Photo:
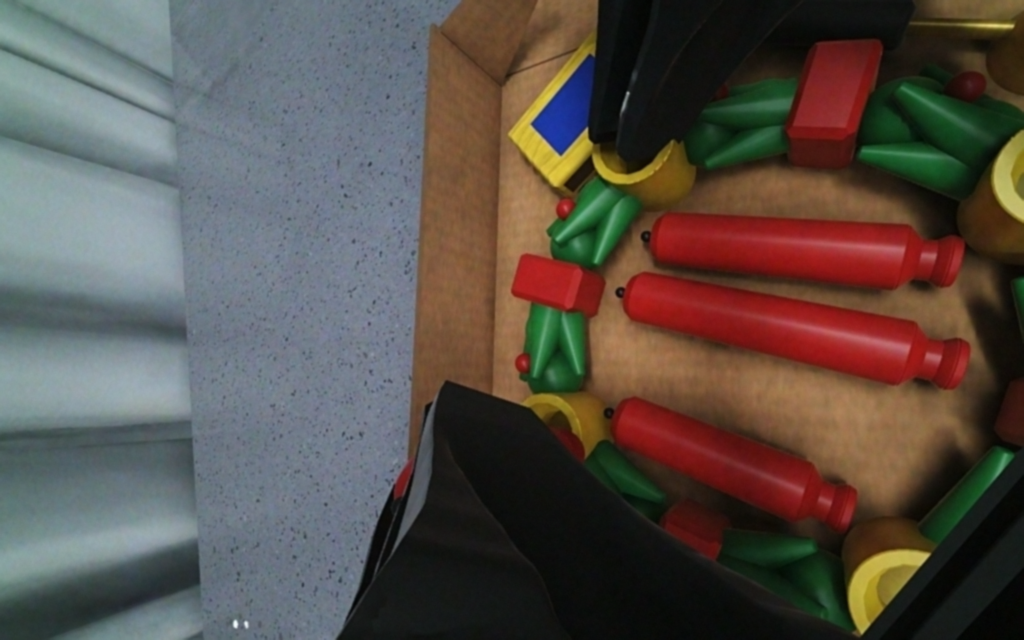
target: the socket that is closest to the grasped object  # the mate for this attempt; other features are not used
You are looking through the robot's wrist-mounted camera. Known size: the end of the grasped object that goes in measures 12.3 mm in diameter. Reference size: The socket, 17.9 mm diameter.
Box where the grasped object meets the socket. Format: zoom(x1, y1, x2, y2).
zoom(470, 330, 690, 550)
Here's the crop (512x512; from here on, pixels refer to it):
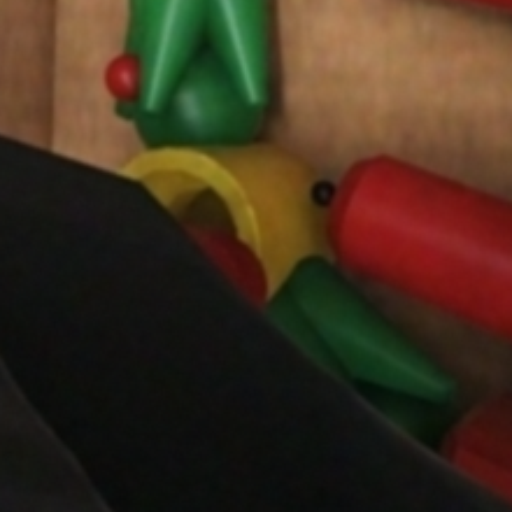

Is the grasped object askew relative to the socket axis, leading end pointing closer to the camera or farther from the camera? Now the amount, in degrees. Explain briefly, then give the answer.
Leading end at [224, 283]
10 mm back along its center line: [178, 298]
If it were straight, that would be at [182, 295]
The difference has a component of 4.1 px farther from the camera
At about 8.21 px/mm, that's 4.1 / 8.21 = 0.5 mm
Its tail end leans asin(0.5 / 10) = 3° that way, so its leading end points closer to the camera
Answer: closer, 3°

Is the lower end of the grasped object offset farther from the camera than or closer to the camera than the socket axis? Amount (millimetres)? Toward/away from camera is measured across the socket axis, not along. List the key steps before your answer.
Leading end at [224, 283], socket at [171, 243]
Gap along the axis ≈ 9.2 mm
Pushed straight in, it lands at [258, 273]
Its miss has a component of 76.9 px closer to the camera
Scale that way ≈ 7.18 px/mm
Offset = 76.9 / 7.18 = 10.7 mm
Answer: closer, 10.7 mm

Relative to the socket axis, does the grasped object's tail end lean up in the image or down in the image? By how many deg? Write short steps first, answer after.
Leading end at [224, 283]
10 mm back along its center line: [178, 298]
If it were straight, that would be at [182, 295]
The difference has a component of 2.4 px down in the image
At about 9.89 px/mm, that's 2.4 / 9.89 = 0.2 mm
Its tail end leans asin(0.2 / 10) = 1° that way, so its leading end points up in the image
Answer: down, 1°
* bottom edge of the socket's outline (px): [189, 318]
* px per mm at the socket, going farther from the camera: 6.9
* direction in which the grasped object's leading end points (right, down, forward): [0.58, 0.07, 0.81]
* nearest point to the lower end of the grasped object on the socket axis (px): [133, 251]
